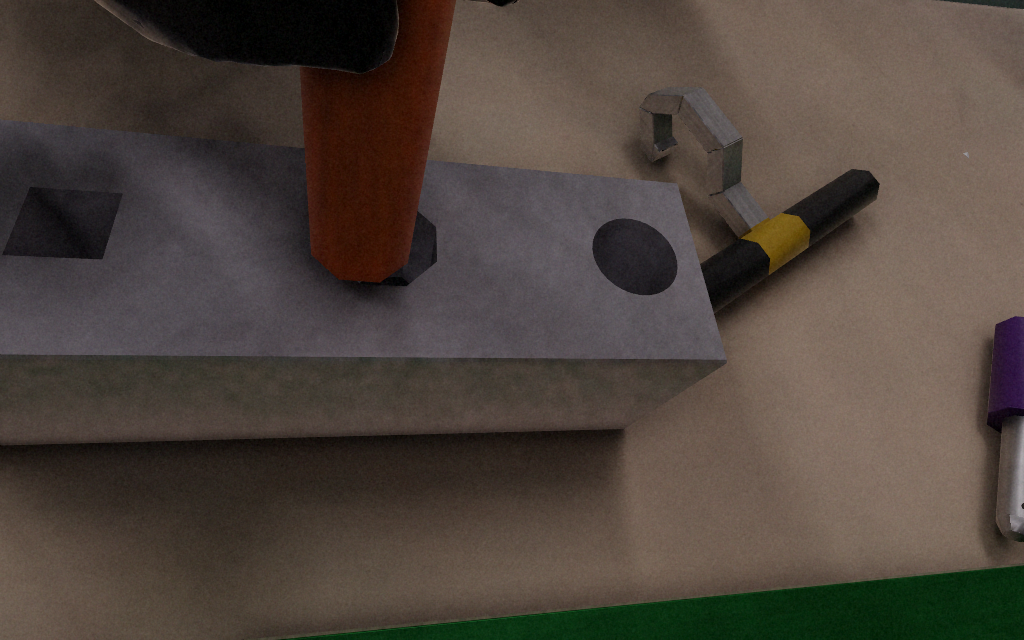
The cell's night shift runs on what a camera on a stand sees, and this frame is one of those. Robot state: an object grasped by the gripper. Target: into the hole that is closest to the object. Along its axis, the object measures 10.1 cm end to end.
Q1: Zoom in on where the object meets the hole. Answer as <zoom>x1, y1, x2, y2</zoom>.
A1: <zoom>160, 0, 550, 390</zoom>
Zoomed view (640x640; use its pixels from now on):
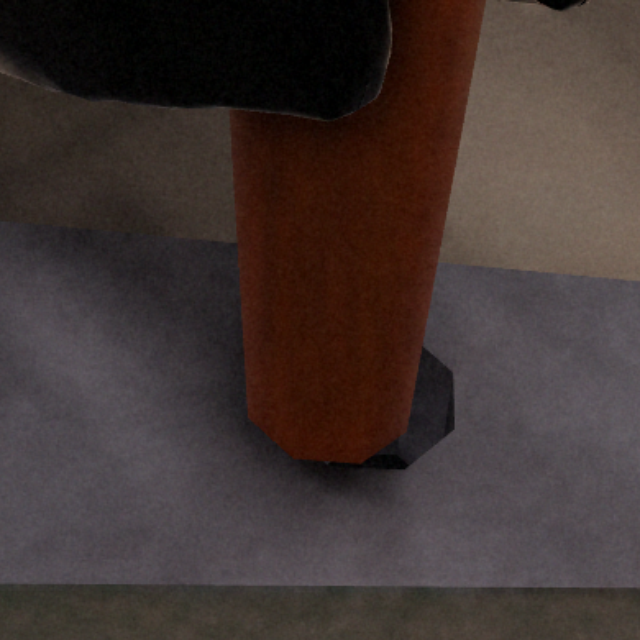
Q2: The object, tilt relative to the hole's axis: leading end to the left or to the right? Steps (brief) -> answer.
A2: Leading end at (330, 402)
20 mm back along its center line: (340, 246)
If it were straight, that would be at (322, 260)
The difference has a component of 18.6 px to the right
At about 12.89 px/mm, that's 18.6 / 12.89 = 1.4 mm
Its top leans asin(1.4 / 20) = 4° that way, so its leading end points to the left
=> Left
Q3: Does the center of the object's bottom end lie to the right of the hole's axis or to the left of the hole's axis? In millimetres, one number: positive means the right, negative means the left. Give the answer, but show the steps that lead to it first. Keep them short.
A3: Leading end at (330, 402), hole at (369, 395)
Gap along the axis ≈ 2.8 mm
Pushed straight in, it lands at (331, 417)
Its miss has a component of 38.5 px to the left
Scale that way ≈ 9.88 px/mm
Offset = 38.5 / 9.88 = 3.9 mm
=> -3.9
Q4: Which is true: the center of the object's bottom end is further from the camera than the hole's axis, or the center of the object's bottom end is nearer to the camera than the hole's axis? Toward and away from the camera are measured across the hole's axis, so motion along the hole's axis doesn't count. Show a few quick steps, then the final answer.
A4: Leading end at (330, 402), hole at (369, 395)
Gap along the axis ≈ 2.8 mm
Pushed straight in, it lands at (331, 417)
Its miss has a component of 22.5 px nearer to the camera
Scale that way ≈ 8.0 px/mm
Offset = 22.5 / 8.0 = 2.8 mm
=> Nearer
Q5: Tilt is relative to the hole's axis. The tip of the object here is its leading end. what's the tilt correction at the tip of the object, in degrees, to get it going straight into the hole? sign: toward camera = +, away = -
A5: -5°
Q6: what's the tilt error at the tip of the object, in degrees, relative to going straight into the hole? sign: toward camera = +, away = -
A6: +5°
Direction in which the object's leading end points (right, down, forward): [-0.27, 0.52, 0.81]
